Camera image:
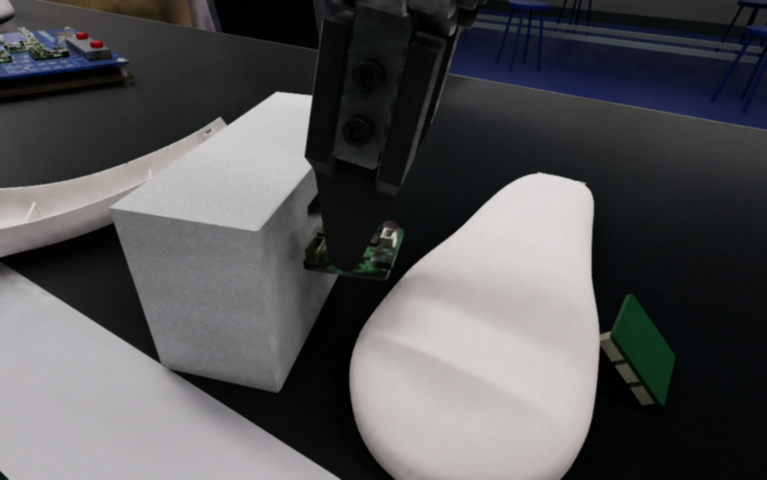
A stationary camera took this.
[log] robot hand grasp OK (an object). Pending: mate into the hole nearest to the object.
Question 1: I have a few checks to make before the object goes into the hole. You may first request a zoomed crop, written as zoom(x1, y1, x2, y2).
zoom(210, 100, 490, 380)
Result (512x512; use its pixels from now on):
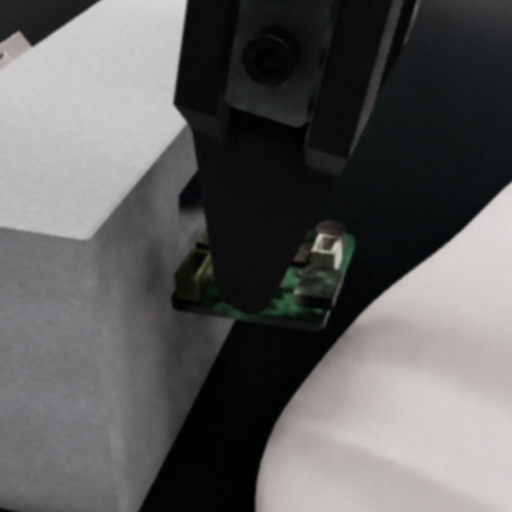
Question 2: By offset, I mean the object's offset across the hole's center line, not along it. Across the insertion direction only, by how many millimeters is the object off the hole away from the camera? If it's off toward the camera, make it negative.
-11 mm
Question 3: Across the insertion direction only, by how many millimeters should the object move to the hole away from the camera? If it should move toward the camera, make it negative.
+11 mm
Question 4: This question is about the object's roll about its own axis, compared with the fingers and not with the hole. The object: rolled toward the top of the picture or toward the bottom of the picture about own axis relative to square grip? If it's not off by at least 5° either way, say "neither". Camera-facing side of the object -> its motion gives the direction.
neither
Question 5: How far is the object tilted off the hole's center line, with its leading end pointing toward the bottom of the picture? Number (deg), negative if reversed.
1
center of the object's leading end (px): (196,249)
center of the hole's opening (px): (207,183)
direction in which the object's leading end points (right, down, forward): [-0.97, -0.13, 0.20]
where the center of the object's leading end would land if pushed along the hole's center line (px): (177,246)
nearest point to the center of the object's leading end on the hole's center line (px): (225,186)
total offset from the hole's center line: 15 mm
